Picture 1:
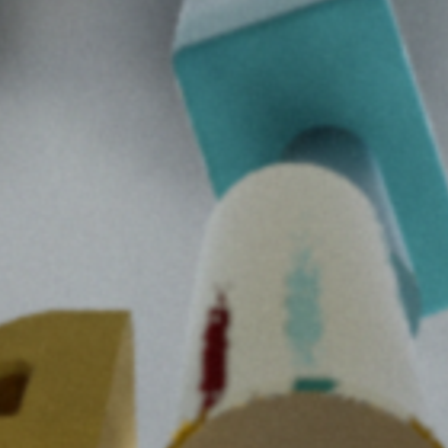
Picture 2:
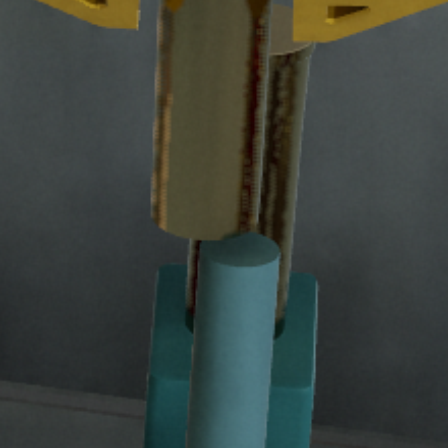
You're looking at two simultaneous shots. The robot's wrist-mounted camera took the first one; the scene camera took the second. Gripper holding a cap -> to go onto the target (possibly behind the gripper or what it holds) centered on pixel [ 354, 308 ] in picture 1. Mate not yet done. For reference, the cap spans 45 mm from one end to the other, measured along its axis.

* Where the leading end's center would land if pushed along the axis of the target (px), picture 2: [203, 229]
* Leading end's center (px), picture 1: [294, 253]
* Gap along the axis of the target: 2 mm
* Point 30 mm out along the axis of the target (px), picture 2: [258, 13]
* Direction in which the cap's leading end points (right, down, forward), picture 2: [-0.07, 0.89, 0.46]
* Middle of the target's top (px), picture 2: [240, 248]
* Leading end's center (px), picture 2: [204, 215]
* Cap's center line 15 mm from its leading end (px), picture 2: [210, 99]
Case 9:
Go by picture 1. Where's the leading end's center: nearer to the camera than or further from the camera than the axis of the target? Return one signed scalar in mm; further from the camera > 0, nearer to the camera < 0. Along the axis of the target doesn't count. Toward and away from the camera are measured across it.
-5
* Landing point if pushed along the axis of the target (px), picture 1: [293, 246]
